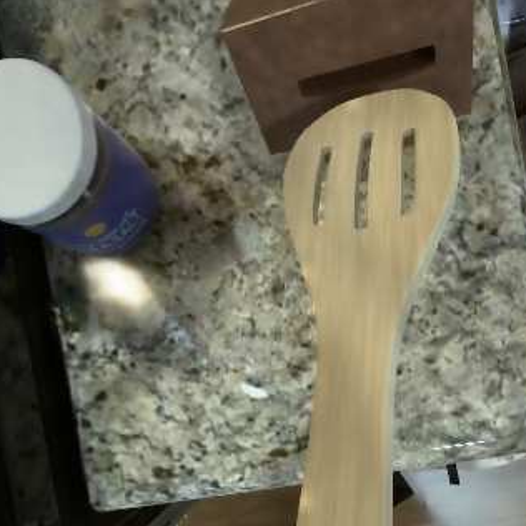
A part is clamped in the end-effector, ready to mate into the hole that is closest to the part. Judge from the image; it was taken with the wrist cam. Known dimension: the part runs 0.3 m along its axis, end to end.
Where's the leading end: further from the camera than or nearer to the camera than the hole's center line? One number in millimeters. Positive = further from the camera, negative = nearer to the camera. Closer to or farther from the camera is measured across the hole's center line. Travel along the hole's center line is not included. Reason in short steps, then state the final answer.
Leading end at (374, 99), hole at (364, 76)
Gap along the axis ≈ 22.7 mm
Pushed straight in, it lands at (376, 64)
Its miss has a component of 11.6 px nearer to the camera
Scale that way ≈ 2.53 px/mm
Offset = 11.6 / 2.53 = 4.6 mm
=> -4.6
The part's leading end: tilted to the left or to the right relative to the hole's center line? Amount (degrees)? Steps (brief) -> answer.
Leading end at (374, 99)
50 mm back along its center line: (367, 184)
If it were straight, that would be at (368, 194)
The difference has a component of 1.2 px to the left
At about 3.07 px/mm, that's 1.2 / 3.07 = 0.4 mm
Its rear end leans asin(0.4 / 50) = 0° that way
=> 0°
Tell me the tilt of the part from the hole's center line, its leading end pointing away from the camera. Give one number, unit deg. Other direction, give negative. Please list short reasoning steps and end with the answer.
Leading end at (374, 99)
50 mm back along its center line: (367, 184)
If it were straight, that would be at (368, 194)
The difference has a component of 9.5 px nearer to the camera
At about 2.44 px/mm, that's 9.5 / 2.44 = 3.9 mm
Its rear end leans asin(3.9 / 50) = 4° that way, so its leading end points further from the camera
=> +4
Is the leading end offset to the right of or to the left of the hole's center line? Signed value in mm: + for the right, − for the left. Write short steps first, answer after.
Leading end at (374, 99), hole at (364, 76)
Gap along the axis ≈ 22.7 mm
Pushed straight in, it lands at (376, 64)
Its miss has a component of 11.1 px to the right
Scale that way ≈ 2.48 px/mm
Offset = 11.1 / 2.48 = 4.5 mm
=> +4.5
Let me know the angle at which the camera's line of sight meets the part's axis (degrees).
28°
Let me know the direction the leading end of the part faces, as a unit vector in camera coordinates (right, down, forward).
[0.14, -0.85, 0.51]
